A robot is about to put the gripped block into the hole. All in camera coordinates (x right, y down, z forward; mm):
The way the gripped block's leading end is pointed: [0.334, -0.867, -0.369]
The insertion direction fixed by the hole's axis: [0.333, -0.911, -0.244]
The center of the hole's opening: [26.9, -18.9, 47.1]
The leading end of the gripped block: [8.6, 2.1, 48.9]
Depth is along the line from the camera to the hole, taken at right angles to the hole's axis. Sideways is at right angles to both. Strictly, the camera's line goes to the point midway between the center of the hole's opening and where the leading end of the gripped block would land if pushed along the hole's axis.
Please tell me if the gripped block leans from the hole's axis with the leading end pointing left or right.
right

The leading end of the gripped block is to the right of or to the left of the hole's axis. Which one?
left

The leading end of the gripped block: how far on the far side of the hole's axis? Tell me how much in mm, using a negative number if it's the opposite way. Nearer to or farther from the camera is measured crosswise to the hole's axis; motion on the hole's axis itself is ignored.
-7.1

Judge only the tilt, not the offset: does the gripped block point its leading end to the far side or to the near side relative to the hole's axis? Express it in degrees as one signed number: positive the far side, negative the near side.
-7
